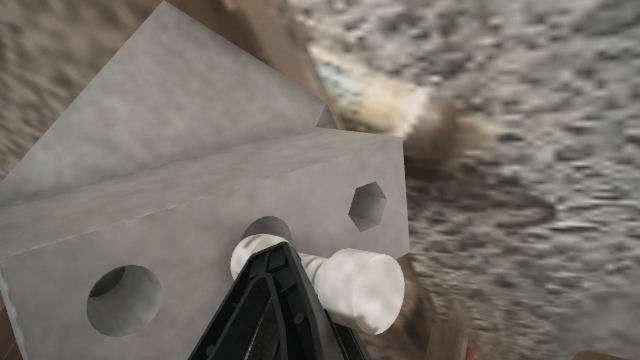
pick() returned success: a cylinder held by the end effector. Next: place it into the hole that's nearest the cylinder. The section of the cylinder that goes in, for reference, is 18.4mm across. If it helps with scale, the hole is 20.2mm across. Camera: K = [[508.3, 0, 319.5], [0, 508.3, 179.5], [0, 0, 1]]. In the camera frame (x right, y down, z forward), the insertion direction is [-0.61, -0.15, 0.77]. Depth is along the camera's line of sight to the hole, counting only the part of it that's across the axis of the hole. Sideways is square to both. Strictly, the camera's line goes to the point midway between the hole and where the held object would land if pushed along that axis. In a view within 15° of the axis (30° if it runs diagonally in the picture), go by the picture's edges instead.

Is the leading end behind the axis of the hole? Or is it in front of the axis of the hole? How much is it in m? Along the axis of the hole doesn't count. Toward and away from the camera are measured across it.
in front, 0.0039 m

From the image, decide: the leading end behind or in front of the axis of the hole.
in front

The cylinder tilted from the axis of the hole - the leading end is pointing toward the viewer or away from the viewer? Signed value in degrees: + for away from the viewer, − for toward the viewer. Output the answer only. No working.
-1

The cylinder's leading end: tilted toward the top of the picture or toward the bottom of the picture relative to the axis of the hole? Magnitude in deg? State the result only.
down, 8°

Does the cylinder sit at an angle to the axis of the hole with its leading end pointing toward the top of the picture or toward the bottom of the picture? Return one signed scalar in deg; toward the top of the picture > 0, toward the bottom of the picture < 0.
-8
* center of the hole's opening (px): (266, 246)
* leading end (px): (252, 262)
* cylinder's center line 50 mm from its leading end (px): (373, 292)
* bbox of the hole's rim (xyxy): [238, 215, 291, 277]
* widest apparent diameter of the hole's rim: 64 px
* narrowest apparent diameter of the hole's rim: 51 px
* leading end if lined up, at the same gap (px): (270, 248)
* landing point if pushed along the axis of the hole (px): (248, 259)
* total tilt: 8°
